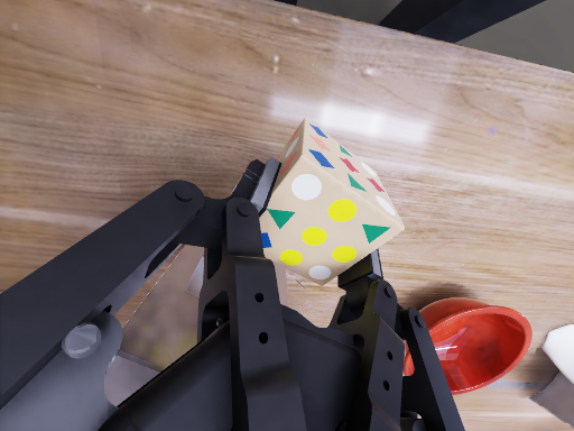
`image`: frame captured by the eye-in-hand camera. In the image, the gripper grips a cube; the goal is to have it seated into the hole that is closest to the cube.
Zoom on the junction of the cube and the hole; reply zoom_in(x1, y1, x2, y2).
zoom_in(140, 120, 390, 370)
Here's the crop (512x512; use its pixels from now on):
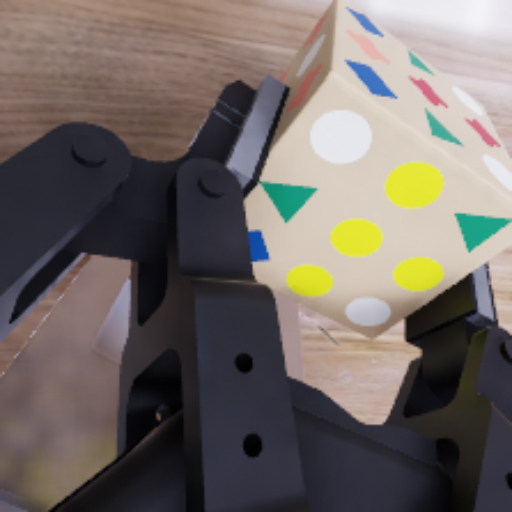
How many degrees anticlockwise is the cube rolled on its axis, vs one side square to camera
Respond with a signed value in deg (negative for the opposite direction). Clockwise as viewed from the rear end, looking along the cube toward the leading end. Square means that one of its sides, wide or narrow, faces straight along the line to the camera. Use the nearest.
23
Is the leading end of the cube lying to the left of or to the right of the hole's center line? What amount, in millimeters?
0.5 mm right
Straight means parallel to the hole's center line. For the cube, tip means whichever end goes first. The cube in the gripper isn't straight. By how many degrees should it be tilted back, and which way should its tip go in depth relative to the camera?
18°, tip toward the camera
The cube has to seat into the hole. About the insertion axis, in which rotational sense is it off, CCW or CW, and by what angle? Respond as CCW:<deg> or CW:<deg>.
CCW:3
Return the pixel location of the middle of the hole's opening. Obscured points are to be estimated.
(205, 328)
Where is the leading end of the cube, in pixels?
(298, 228)
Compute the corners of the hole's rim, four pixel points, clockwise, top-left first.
(150, 237), (274, 317), (276, 448), (89, 347)
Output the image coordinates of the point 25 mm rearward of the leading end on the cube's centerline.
(348, 176)
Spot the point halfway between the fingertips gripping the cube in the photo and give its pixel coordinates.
(354, 173)
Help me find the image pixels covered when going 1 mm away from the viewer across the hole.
1.8
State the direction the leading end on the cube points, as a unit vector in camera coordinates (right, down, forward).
[-0.56, 0.63, 0.54]
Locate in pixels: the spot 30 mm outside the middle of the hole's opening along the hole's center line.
(260, 268)
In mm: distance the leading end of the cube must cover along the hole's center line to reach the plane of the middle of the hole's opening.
48.4 mm
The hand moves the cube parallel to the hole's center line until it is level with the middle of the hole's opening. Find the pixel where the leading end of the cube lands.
(207, 328)
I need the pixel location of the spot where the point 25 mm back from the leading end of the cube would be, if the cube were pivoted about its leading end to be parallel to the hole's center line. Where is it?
(352, 169)
